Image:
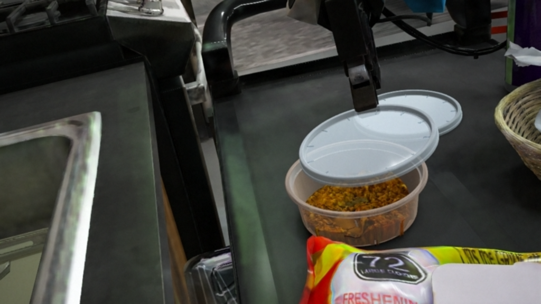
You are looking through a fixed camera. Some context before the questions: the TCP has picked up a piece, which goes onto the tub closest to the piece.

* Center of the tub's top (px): [354, 172]
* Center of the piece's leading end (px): [366, 145]
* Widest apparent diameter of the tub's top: 143 px
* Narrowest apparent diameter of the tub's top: 73 px
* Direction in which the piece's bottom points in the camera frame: [0.29, 0.83, 0.47]
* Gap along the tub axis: 10.9 mm
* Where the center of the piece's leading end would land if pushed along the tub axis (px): [367, 156]

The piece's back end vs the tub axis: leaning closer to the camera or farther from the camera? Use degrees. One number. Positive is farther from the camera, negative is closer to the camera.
-2

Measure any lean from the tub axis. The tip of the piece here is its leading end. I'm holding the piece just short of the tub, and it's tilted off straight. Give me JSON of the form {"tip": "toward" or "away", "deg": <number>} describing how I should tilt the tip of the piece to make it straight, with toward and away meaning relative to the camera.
{"tip": "toward", "deg": 2}

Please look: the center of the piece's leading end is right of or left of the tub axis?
Right

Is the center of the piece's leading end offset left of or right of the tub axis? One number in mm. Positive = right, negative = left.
12.9

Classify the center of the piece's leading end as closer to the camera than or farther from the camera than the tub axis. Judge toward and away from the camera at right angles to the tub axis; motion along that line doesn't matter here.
Farther

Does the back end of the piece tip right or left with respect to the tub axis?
Left

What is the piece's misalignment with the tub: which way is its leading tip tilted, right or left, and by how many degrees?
Right, 7 degrees
